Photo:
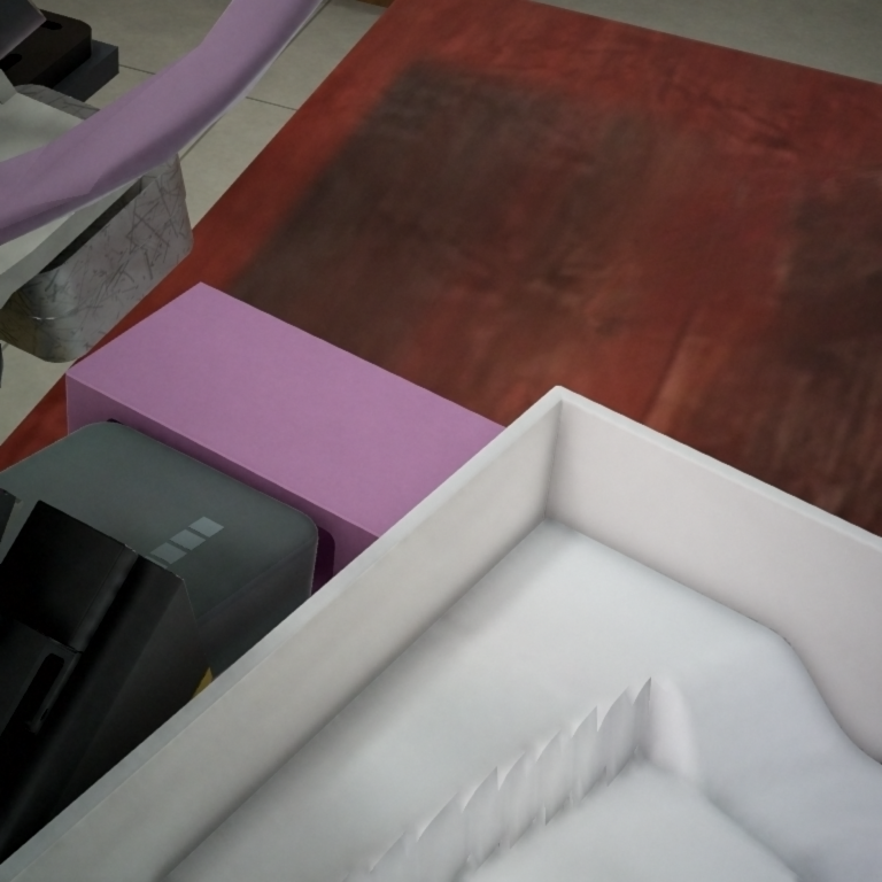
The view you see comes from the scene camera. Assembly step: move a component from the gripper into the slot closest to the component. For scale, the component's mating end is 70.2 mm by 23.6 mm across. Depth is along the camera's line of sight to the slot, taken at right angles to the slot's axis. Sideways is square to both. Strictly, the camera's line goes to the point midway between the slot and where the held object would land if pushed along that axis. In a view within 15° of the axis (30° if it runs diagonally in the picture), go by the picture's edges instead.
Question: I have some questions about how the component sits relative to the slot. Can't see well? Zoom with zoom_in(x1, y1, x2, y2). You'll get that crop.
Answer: zoom_in(40, 310, 520, 790)
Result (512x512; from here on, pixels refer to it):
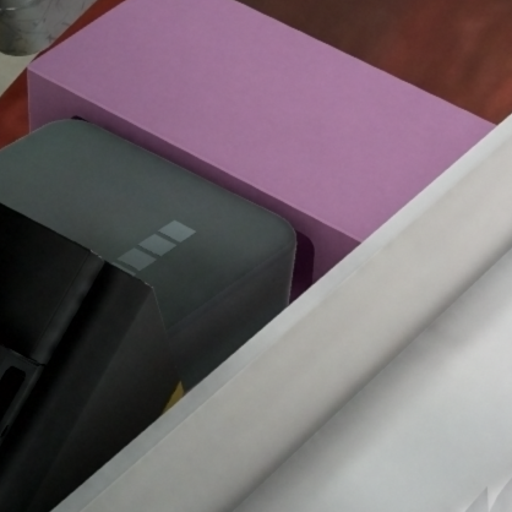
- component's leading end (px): (183, 207)
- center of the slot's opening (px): (188, 214)
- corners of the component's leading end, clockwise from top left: (82, 114), (299, 221), (288, 303), (76, 194)
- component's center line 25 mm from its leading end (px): (112, 252)
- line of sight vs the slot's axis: 53 degrees
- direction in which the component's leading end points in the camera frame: [0.53, -0.37, 0.76]
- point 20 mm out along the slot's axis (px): (131, 259)
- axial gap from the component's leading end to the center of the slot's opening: 2 mm
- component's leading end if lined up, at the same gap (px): (183, 217)
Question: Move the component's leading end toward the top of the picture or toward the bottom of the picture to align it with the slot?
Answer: down
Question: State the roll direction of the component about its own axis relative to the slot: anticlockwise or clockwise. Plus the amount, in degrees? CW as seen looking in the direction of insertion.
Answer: anticlockwise, 1 degree
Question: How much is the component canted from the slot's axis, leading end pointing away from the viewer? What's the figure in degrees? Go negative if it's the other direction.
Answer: 6
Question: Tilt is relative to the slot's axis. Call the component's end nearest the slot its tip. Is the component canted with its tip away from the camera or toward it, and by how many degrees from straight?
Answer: Tip away from the camera, 6°
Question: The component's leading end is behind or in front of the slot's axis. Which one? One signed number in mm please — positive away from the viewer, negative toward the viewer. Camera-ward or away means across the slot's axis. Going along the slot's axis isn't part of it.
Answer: -3
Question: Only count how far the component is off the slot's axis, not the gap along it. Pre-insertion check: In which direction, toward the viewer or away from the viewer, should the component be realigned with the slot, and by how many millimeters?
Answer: Away from the viewer, 3 mm
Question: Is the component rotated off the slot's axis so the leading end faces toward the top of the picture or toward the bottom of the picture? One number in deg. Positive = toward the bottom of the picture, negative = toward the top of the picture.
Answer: 4
